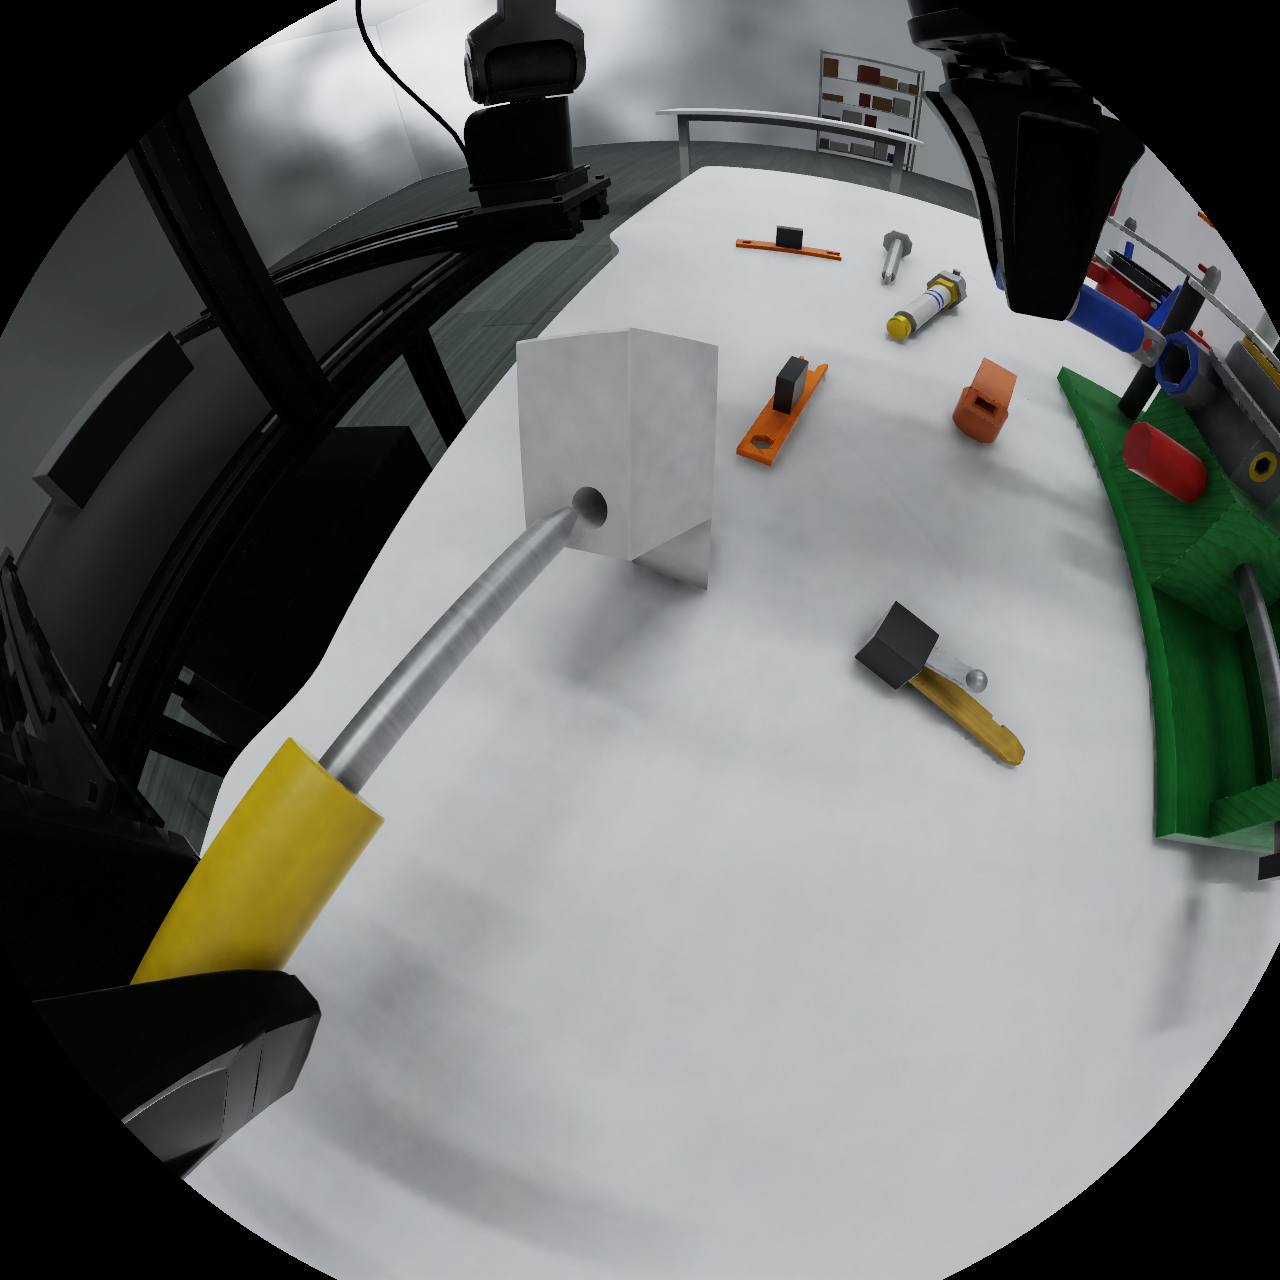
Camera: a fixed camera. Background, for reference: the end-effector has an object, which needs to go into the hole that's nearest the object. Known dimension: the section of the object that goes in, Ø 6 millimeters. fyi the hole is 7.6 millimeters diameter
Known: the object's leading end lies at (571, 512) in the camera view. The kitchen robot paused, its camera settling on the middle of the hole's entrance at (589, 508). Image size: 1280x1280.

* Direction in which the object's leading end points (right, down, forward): [0.47, -0.71, 0.53]
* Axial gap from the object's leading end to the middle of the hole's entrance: 6.7 mm

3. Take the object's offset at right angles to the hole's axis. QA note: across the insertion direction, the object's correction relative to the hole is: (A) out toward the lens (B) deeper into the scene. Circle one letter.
B

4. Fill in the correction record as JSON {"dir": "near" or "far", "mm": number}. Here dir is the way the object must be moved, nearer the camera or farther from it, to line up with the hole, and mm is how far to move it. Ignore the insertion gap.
{"dir": "far", "mm": 1.8}

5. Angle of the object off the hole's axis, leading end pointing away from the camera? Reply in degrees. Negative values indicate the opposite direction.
-7

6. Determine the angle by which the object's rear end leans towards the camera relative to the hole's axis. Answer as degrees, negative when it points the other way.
-7
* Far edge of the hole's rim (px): (573, 513)
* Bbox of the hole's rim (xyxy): [572, 486, 607, 529]
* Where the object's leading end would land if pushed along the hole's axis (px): (596, 503)
